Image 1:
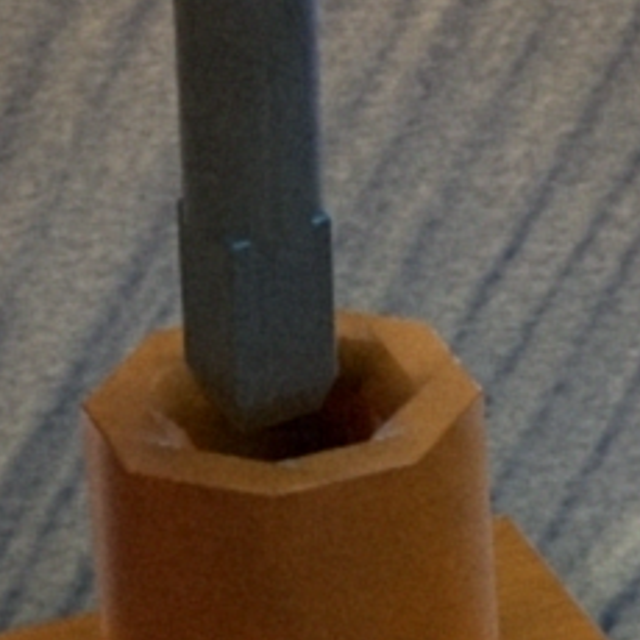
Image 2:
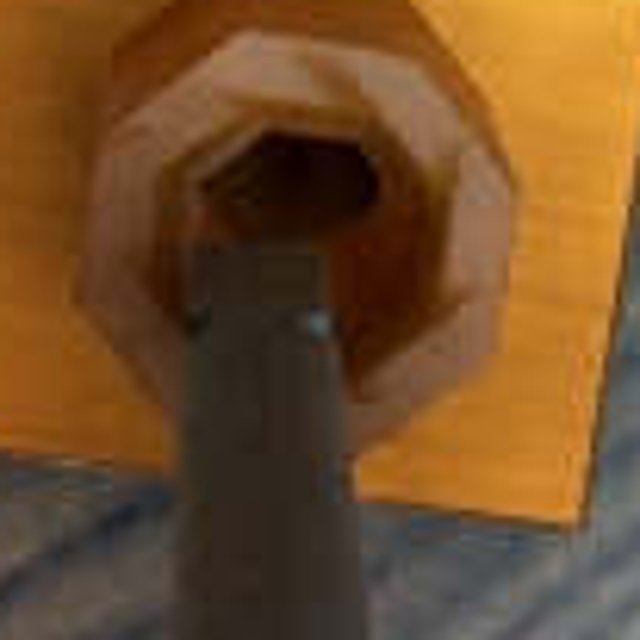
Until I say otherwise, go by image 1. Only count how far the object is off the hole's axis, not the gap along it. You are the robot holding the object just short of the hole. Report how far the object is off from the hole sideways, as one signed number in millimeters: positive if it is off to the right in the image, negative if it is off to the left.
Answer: -1.4 mm
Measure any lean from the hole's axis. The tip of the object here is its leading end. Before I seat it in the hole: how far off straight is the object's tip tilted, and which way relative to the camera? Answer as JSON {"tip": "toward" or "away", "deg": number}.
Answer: {"tip": "away", "deg": 3}
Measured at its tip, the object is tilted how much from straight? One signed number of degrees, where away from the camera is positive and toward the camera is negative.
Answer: +3°
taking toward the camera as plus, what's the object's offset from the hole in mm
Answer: +3.1 mm
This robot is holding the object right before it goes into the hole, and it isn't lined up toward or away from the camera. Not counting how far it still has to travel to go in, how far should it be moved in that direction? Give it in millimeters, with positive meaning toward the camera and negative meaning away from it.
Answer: -3.1 mm
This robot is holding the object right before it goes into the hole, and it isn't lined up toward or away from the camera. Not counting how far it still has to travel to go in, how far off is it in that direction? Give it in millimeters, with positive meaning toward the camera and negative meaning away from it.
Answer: +3.1 mm
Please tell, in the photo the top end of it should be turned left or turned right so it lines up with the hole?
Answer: left
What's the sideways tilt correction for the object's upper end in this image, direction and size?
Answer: Left, 2°
